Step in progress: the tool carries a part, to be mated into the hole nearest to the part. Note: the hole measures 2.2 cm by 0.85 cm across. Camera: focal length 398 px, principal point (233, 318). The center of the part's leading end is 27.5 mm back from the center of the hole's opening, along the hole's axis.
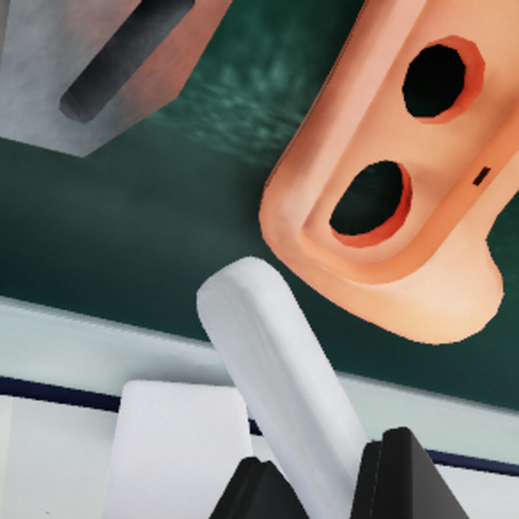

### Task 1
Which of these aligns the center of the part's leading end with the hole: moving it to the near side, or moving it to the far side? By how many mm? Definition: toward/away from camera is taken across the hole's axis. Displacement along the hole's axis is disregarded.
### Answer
Near side, 13.0 mm
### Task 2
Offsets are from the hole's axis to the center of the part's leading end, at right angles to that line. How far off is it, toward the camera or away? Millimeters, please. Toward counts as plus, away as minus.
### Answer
-13.0 mm
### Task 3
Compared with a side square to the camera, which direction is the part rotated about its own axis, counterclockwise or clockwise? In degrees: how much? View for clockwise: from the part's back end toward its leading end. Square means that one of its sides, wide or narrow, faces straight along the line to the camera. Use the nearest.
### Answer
Clockwise, 32°
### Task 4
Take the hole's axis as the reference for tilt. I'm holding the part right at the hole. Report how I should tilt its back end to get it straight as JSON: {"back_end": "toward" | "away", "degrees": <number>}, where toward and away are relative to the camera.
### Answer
{"back_end": "away", "degrees": 2}
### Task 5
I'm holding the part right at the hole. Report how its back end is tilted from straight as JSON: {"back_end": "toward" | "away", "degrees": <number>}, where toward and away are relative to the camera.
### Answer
{"back_end": "toward", "degrees": 2}
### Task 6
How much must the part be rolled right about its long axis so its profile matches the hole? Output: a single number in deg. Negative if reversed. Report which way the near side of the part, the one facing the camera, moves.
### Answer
42
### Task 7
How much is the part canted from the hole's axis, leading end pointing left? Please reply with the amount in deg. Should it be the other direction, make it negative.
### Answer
-10
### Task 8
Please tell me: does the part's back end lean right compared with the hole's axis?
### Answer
No
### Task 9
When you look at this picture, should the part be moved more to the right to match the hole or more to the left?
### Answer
right
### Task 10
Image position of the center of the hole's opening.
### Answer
(126, 54)
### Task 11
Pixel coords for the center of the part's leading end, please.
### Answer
(220, 270)
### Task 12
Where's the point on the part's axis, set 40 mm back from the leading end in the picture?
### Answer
(334, 479)
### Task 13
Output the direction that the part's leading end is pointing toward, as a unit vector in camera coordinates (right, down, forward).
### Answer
[-0.48, -0.88, -0.06]
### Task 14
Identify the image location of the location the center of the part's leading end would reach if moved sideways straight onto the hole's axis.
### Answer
(263, 230)
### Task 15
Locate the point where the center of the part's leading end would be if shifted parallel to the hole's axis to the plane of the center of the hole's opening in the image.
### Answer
(112, 133)
